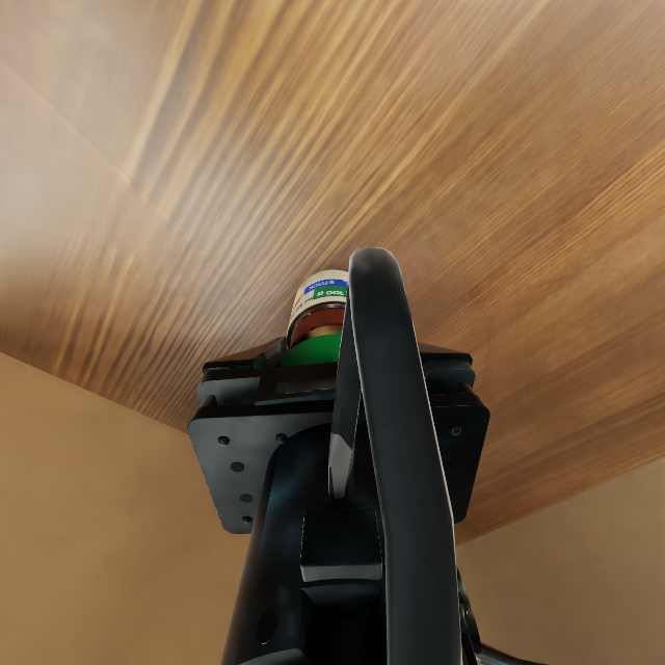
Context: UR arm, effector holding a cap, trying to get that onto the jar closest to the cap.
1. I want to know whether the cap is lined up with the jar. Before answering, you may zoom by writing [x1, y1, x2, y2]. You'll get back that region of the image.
[230, 290, 380, 440]
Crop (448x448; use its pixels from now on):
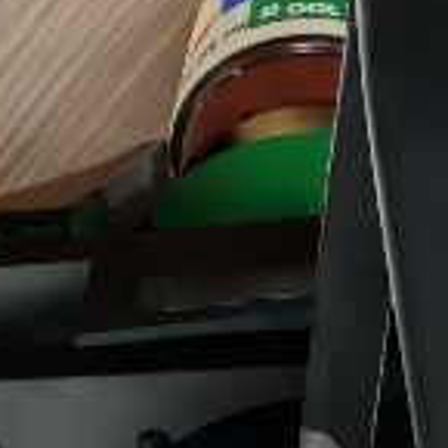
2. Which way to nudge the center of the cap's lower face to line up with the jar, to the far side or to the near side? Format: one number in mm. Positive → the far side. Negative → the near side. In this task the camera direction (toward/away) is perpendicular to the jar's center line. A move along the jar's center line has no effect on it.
+1
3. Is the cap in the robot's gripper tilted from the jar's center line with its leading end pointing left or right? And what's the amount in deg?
0 degrees
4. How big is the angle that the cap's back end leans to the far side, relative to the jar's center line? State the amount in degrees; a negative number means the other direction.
+13
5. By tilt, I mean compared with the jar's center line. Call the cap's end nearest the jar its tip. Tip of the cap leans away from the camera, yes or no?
No
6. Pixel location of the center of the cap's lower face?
(316, 243)
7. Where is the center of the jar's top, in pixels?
(311, 216)
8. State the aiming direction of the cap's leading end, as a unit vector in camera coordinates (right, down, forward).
[-0.02, -0.72, 0.69]
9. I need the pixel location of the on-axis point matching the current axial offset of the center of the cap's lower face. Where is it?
(312, 245)
